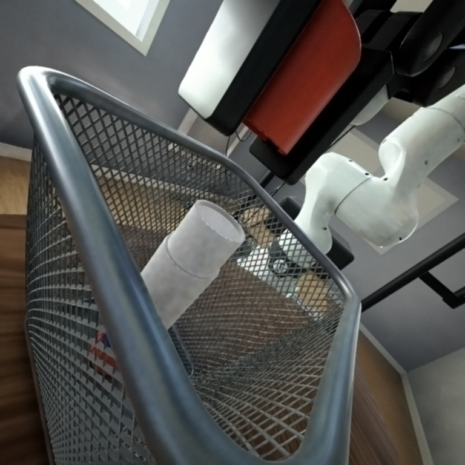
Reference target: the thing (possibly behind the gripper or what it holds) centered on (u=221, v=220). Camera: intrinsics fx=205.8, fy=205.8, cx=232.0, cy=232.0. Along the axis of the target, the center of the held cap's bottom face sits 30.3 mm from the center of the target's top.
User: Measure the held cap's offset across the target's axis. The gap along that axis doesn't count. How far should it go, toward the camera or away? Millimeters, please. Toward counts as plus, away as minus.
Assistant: -5 mm

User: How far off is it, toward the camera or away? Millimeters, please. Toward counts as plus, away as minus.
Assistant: +5 mm

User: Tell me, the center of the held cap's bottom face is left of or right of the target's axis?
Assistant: Left

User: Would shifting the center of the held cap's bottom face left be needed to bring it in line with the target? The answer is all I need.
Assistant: No

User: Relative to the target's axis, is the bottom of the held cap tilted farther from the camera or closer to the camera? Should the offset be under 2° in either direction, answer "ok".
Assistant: ok

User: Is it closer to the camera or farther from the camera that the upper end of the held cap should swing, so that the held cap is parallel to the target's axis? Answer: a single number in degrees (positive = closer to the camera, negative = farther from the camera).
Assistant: 1
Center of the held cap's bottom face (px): [250, 126]
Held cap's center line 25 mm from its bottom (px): [314, 33]
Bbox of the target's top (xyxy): [195, 199, 245, 242]
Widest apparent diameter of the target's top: 62 px
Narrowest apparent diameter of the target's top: 23 px
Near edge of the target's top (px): [215, 232]
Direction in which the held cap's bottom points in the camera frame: [-0.60, 0.72, 0.35]
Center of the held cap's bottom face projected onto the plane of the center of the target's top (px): [193, 205]
